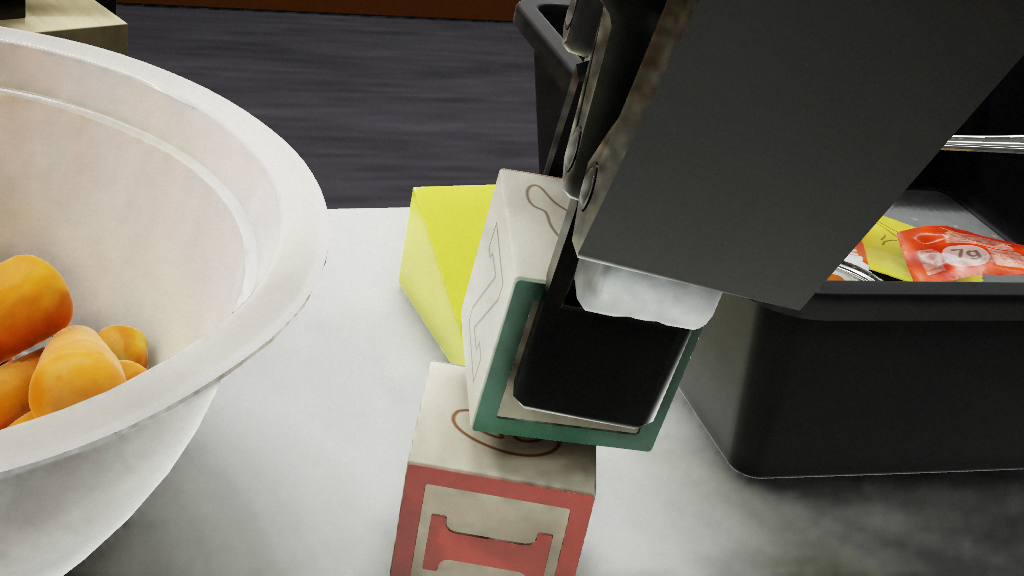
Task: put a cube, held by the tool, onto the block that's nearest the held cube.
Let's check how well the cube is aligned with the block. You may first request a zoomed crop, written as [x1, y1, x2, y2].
[260, 50, 780, 570]
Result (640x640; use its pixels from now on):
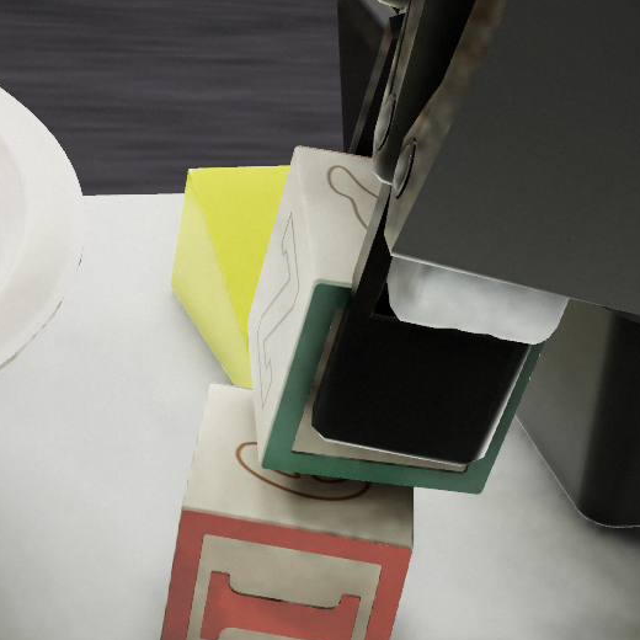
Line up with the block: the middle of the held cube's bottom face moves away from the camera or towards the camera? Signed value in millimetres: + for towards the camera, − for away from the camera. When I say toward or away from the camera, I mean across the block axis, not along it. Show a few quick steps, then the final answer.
Lower end at [358, 404], block at [305, 459]
Gap along the axis ≈ 6.1 mm
Pushed straight on, it lands at [350, 441]
Its miss has a component of 26.5 px away from the camera
Scale that way ≈ 4.17 px/mm
Offset = 26.5 / 4.17 = 6.4 mm
So: 6.4
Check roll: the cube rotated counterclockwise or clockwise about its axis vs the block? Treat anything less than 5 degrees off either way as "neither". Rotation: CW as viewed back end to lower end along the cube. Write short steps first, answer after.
Across its lower end, its midline runs from [251, 390] to [462, 418]
Matched to the block, that would run from [252, 378] to [464, 430]
So it's rolled about 10° counterclockwise
So: Counterclockwise
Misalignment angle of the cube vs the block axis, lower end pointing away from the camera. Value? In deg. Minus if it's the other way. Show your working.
Lower end at [358, 404]
10 mm back along its center line: [378, 347]
If it were straight, that would be at [372, 341]
The difference has a component of 3.8 px towards the camera
At about 3.79 px/mm, that's 3.8 / 3.79 = 1.0 mm
Its back end leans asin(1.0 / 10) = 6° that way, so its lower end points away from the camera
So: 6
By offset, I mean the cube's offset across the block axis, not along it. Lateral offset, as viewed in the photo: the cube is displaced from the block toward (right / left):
Right
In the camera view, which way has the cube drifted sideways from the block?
To the right
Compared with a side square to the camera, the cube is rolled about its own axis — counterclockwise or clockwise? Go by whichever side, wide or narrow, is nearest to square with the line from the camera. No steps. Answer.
Counterclockwise
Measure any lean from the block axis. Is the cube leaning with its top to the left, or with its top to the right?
Top to the right
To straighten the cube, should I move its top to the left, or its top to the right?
Top to the left
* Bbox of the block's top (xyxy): [179, 379, 416, 550]
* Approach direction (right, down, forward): [-0.17, 0.86, 0.48]
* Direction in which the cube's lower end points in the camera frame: [-0.24, 0.79, 0.56]
